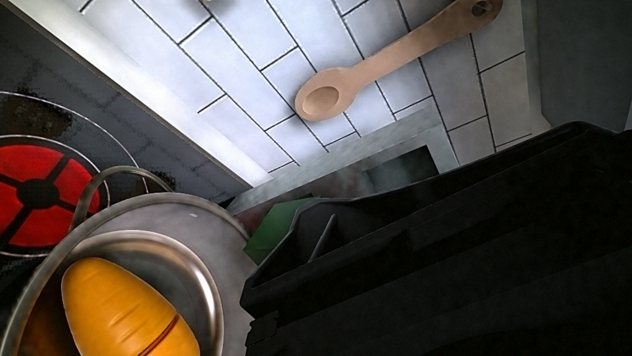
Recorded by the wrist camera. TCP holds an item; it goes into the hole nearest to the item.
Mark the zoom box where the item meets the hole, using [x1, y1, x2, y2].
[220, 130, 400, 310]
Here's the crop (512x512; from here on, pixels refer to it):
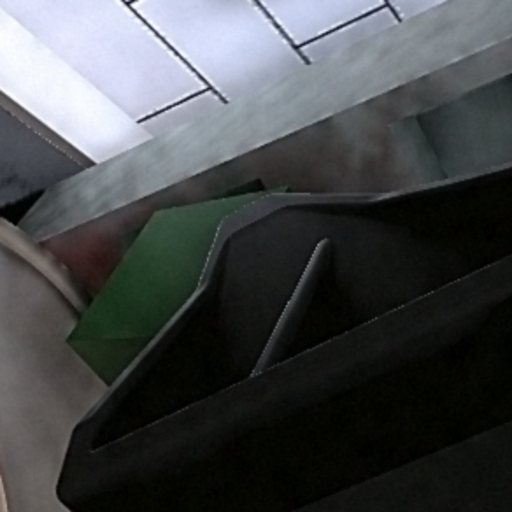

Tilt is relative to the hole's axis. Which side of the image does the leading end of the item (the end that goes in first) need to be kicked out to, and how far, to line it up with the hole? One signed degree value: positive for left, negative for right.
6°

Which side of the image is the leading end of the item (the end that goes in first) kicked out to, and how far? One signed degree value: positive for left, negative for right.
-6°

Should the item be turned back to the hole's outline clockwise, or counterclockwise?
counterclockwise

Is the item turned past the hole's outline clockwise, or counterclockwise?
clockwise

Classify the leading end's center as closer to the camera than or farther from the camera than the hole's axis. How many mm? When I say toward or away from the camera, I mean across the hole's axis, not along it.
Closer, 21.7 mm

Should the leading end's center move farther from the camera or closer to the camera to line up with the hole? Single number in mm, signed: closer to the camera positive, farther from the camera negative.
-21.7

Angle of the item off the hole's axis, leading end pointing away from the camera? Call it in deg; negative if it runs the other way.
-17
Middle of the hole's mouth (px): [218, 257]
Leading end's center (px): [250, 243]
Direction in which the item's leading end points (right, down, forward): [0.38, -0.63, 0.67]
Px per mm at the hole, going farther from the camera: 3.1
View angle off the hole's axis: 40°
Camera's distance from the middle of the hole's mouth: 20.6 cm
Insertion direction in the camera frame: [0.21, -0.47, 0.86]
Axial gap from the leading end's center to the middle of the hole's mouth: 17.4 mm
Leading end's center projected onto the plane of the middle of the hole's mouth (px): [267, 200]
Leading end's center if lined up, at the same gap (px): [198, 301]
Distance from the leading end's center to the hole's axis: 22.4 mm
